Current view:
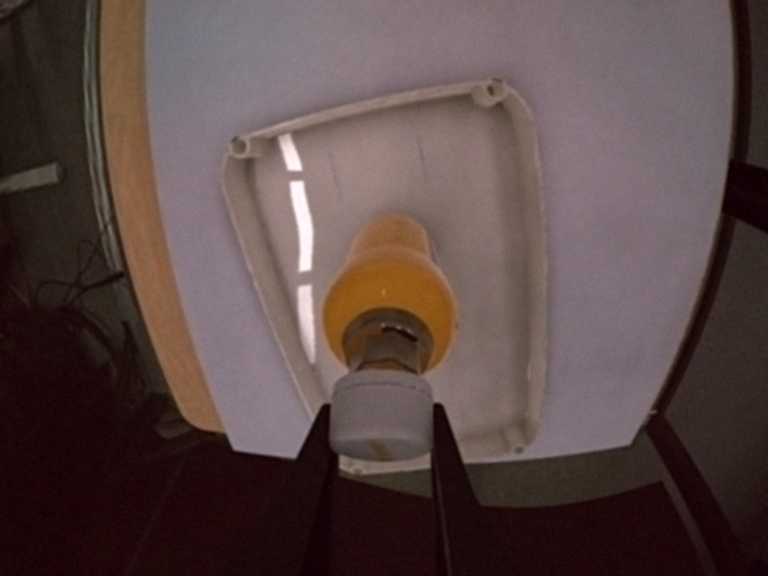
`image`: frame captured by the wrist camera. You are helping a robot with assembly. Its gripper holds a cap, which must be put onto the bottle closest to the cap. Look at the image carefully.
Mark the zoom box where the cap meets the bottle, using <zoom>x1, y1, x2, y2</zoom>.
<zoom>260, 270, 480, 490</zoom>
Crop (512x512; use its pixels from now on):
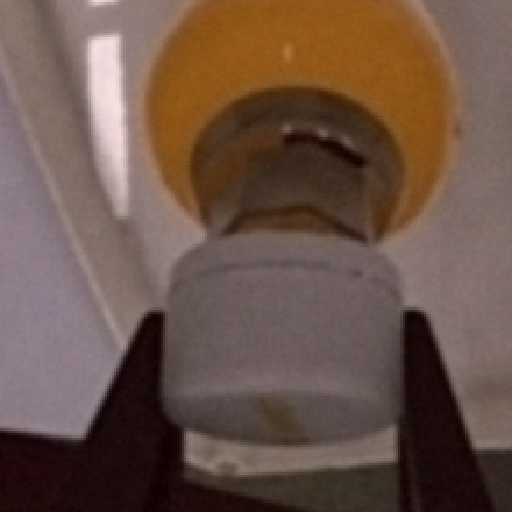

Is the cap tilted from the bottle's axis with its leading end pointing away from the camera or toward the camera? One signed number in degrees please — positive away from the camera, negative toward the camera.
-23

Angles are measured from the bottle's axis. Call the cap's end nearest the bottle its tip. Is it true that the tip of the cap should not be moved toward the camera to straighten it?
Yes

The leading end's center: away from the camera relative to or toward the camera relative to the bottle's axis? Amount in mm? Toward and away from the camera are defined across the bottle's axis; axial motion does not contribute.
toward, 5.7 mm

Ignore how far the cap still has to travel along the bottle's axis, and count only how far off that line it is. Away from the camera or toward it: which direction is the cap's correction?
Away from the camera.

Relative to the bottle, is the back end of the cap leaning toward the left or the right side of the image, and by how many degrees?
Toward the right side, 2 degrees

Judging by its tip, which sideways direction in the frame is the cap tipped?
Left

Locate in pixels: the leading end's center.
(285, 284)

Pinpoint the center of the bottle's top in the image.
(290, 273)

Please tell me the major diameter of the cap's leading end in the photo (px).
234 px

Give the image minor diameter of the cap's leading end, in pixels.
97 px

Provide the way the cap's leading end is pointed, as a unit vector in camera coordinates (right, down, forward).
[0.02, -0.75, 0.66]

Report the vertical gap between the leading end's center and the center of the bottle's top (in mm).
8.8 mm

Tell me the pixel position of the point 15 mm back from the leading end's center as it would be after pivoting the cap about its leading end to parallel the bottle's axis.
(279, 366)

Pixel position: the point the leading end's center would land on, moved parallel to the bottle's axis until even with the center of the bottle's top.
(288, 243)

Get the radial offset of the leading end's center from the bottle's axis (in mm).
5.7 mm
